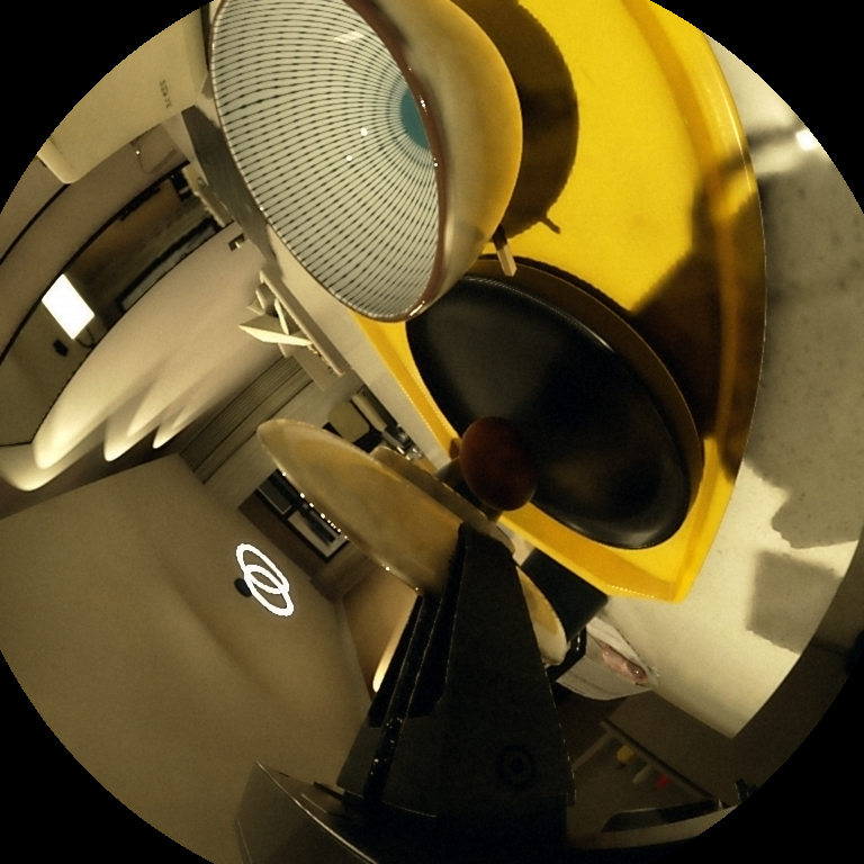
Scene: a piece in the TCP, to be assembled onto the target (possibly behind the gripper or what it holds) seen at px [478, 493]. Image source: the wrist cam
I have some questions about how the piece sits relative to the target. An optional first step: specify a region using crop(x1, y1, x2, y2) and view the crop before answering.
crop(350, 350, 590, 590)
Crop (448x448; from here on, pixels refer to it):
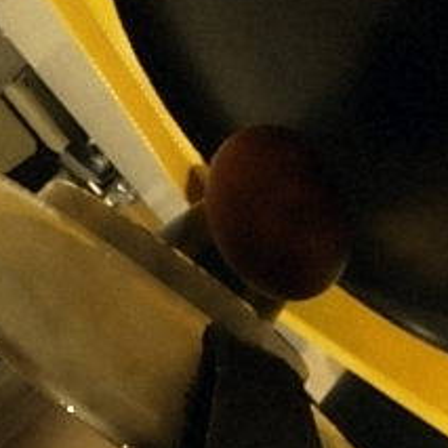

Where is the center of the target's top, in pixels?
(239, 269)

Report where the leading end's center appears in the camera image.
(180, 282)

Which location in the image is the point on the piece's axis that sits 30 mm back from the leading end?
(111, 369)

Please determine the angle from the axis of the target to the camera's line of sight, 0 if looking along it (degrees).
79 degrees

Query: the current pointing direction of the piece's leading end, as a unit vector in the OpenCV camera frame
[0.61, -0.75, 0.25]

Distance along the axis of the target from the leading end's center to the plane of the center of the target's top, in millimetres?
17.2 mm

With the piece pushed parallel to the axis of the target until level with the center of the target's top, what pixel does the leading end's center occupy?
(223, 238)

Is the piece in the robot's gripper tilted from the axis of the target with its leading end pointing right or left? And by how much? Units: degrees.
Left, 8 degrees

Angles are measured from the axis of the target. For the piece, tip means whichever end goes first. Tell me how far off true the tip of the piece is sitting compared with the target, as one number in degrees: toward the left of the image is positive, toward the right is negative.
8°

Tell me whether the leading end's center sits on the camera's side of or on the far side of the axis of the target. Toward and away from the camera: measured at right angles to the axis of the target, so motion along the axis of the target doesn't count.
Camera's side
